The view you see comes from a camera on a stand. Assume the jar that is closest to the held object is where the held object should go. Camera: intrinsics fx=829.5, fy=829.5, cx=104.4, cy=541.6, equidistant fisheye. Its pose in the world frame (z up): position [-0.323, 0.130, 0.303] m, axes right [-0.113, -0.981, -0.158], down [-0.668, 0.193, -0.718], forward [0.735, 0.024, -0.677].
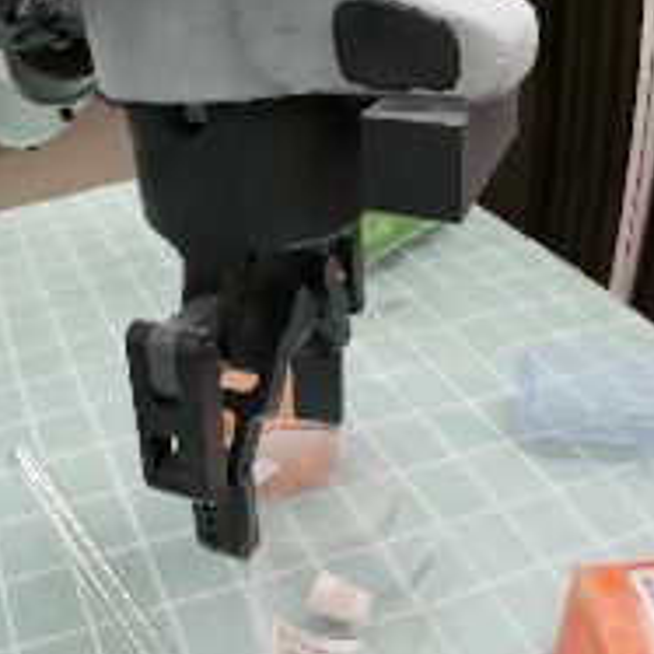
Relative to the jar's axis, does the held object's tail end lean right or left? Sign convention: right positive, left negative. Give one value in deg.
0
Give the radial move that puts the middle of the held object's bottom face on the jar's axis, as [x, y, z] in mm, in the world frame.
[-12.6, -17.9, 0.0]
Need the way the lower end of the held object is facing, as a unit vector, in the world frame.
[0.00, -0.01, -1.00]
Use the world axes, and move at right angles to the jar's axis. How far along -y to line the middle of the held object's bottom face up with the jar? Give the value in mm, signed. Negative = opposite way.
+18
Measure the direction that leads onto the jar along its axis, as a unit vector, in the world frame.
[0.00, 0.00, -1.00]
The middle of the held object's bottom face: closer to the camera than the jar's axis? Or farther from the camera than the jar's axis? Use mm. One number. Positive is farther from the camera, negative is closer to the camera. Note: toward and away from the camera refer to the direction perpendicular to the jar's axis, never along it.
+6
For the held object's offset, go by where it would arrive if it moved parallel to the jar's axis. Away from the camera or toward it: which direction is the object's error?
Away from the camera.
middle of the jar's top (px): (346, 529)
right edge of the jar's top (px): (436, 531)
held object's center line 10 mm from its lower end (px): (296, 480)
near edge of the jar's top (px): (346, 597)
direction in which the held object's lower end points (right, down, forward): [0.16, 0.71, 0.68]
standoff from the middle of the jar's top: 10 mm
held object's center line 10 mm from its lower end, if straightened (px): (296, 480)
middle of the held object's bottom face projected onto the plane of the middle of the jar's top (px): (296, 517)
